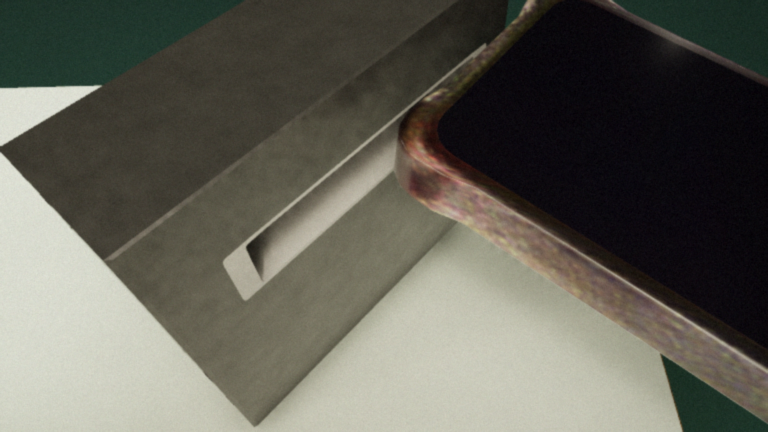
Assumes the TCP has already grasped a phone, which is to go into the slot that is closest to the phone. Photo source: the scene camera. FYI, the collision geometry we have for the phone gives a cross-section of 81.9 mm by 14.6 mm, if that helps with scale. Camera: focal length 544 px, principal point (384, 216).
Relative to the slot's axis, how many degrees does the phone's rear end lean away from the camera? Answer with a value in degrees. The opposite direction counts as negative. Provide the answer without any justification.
8.4
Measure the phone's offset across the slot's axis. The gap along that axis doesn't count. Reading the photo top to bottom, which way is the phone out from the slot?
Toward the top
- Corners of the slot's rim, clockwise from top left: (244, 246), (473, 55), (470, 99), (262, 282)
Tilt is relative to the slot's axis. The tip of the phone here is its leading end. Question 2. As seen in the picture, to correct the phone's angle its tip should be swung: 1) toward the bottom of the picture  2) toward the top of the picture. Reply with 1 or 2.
1
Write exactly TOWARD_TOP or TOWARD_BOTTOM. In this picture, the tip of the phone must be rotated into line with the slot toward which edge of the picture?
TOWARD_BOTTOM
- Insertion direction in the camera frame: [-0.74, -0.51, 0.44]
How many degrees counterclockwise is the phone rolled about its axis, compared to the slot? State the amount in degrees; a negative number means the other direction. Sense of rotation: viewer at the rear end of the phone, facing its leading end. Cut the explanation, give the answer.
-1.3
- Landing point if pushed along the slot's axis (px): (456, 57)
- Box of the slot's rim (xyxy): [244, 55, 473, 282]
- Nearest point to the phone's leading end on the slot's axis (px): (390, 170)
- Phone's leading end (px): (472, 64)
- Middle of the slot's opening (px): (375, 160)
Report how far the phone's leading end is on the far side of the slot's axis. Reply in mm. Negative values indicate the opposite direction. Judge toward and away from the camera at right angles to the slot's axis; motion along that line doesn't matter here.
11.9
